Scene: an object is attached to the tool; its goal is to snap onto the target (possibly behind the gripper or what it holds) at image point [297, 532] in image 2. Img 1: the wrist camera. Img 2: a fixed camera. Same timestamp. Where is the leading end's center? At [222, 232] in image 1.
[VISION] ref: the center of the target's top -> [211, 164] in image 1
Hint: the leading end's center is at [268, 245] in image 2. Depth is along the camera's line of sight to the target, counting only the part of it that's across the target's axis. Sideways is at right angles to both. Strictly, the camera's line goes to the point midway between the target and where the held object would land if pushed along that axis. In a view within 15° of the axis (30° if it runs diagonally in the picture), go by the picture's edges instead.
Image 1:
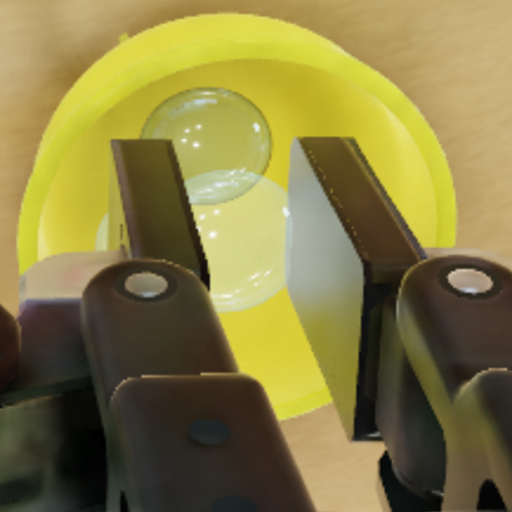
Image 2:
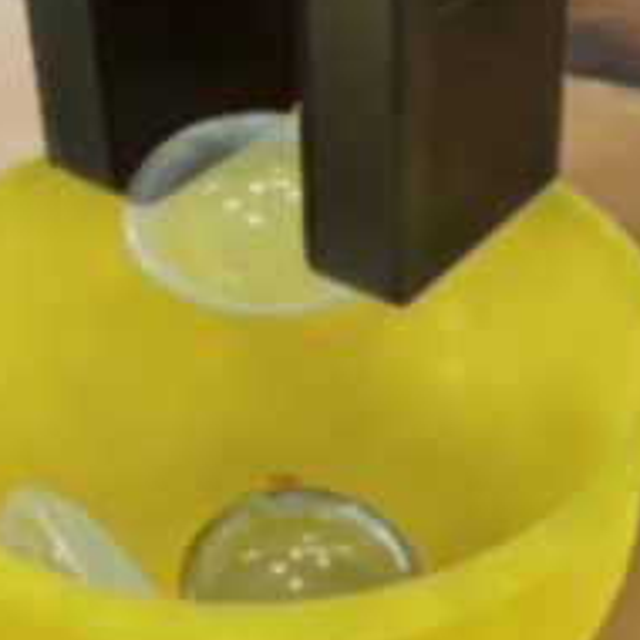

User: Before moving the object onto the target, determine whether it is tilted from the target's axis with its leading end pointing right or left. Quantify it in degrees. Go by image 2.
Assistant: Left, 0.2°
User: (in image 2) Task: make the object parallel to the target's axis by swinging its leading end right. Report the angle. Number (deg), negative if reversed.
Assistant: 0.2
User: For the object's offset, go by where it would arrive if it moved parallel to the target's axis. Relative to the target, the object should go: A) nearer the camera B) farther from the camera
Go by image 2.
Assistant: A
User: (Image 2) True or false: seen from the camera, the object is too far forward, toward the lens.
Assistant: False
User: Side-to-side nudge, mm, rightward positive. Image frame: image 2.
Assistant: 1 mm
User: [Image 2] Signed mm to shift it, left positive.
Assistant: -1 mm
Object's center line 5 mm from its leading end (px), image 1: [228, 250]
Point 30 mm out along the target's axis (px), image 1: [246, 261]
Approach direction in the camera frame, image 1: [-0.03, -0.40, 0.92]
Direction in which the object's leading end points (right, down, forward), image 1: [-0.03, -0.40, 0.92]
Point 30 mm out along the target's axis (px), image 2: [277, 219]
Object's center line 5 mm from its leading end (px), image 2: [264, 186]
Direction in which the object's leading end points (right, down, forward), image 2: [-0.06, 0.71, 0.70]
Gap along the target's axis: 26 mm
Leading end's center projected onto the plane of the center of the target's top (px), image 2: [286, 505]
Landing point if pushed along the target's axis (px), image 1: [194, 152]
